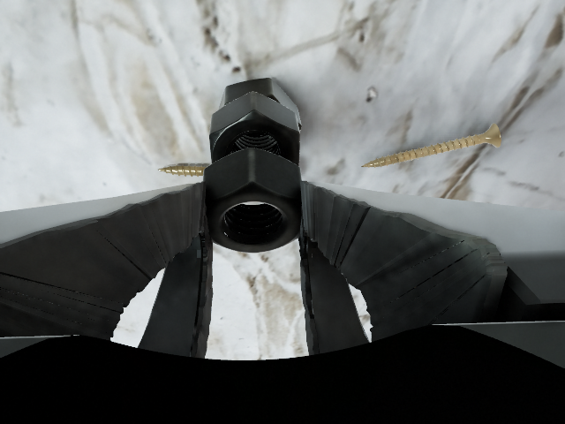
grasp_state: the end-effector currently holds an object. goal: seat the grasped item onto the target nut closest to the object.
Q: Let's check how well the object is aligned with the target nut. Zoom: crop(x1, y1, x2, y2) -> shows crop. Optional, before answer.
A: crop(180, 70, 370, 260)
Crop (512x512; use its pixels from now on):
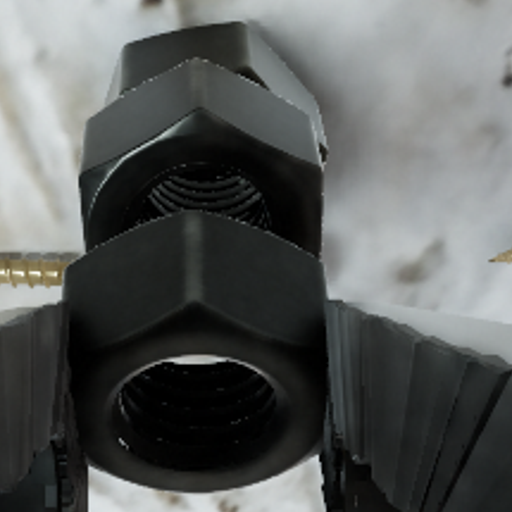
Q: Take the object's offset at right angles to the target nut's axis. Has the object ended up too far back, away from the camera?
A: Yes
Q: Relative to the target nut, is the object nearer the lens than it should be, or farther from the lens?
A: Farther
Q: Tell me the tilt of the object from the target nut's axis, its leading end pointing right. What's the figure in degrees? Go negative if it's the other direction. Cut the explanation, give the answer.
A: 1
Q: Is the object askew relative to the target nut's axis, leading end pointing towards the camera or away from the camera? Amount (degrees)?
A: 10 degrees towards
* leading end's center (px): (196, 307)
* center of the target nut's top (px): (204, 240)
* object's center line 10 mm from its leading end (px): (198, 398)
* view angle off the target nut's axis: 33 degrees
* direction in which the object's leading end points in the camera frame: [-0.06, -0.76, 0.64]
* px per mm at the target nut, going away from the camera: 9.7
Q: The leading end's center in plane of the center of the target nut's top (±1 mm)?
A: no
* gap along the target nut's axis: 6.3 mm
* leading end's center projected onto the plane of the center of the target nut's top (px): (194, 265)
